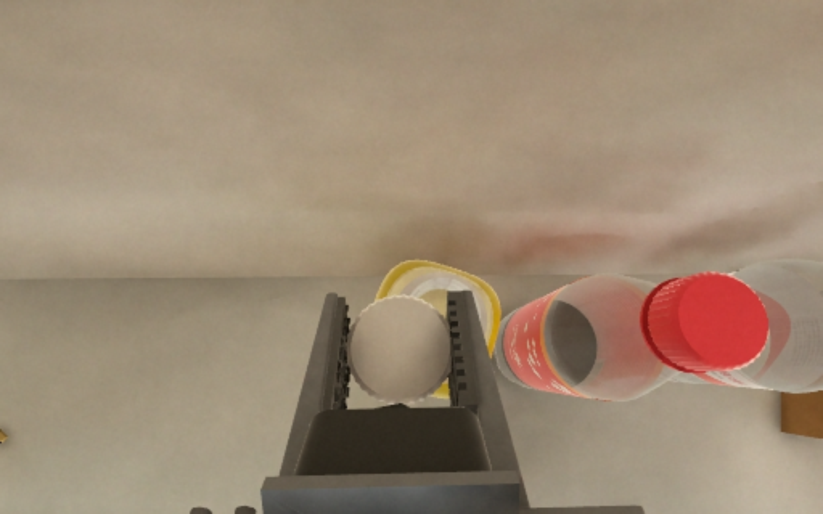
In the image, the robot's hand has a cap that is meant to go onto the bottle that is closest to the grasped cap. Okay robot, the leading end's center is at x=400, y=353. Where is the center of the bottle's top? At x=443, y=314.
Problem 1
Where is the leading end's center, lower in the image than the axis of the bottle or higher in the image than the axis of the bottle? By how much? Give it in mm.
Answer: lower, 12.9 mm
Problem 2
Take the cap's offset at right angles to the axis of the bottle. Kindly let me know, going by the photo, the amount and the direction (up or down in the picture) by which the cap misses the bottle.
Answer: Down, 12.9 mm
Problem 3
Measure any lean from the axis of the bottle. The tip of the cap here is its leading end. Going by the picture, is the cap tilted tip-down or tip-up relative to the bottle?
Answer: tip-down
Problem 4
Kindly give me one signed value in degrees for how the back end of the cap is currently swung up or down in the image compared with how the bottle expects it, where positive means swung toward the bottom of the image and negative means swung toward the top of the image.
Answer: -5°
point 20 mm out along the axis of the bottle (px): x=449, y=307
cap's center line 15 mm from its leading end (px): x=400, y=347
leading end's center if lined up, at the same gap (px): x=446, y=311
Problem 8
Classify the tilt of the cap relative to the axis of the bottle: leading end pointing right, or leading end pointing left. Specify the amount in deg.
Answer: 0 degrees
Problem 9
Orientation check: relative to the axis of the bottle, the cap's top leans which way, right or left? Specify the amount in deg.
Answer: 0 degrees
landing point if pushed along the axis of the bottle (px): x=400, y=354
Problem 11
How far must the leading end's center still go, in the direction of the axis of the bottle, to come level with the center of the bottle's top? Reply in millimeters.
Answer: Unclear when looking along the axis: about 0 to 17 mm. A side view would help.
